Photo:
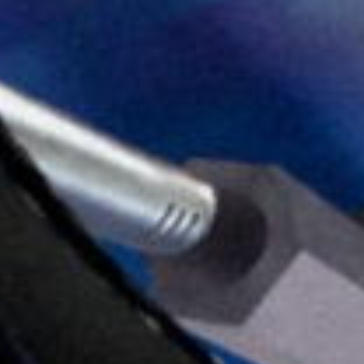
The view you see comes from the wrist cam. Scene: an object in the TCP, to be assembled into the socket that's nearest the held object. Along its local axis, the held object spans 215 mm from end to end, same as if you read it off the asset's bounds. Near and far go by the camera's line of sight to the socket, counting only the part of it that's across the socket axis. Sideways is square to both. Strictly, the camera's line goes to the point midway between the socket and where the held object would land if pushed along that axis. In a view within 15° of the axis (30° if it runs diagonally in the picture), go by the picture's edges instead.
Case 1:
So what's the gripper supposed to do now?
Tilt the object's tail end 4 deg up in the image, pivoting on its leading end. Shift the object 2 mm closer to the camera. Then slide it straight in.
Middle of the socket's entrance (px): (216, 240)
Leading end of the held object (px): (176, 214)
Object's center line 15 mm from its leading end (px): (107, 186)
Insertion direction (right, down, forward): [0.46, 0.35, 0.81]
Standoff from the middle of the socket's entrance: 7 mm
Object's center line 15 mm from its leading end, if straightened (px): (110, 174)
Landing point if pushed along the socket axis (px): (205, 232)
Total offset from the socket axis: 2 mm
